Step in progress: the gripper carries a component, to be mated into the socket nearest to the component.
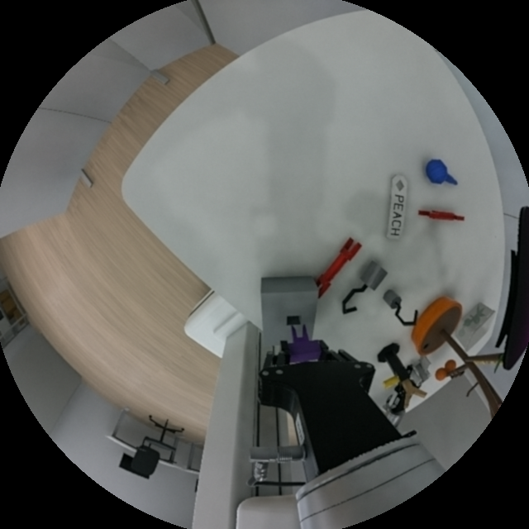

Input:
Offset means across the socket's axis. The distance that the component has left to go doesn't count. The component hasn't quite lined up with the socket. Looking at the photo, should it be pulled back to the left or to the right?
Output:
It should be pulled back to the left.
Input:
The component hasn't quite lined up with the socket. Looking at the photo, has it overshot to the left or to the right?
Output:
It has overshot to the right.
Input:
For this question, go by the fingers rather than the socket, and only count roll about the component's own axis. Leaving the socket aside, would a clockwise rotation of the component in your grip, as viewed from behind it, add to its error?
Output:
No
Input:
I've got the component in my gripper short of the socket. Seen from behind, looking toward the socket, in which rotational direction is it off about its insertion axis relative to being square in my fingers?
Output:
Counter-clockwise
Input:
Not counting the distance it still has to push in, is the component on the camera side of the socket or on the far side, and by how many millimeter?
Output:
On the far side, 7 mm.
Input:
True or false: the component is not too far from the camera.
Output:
False
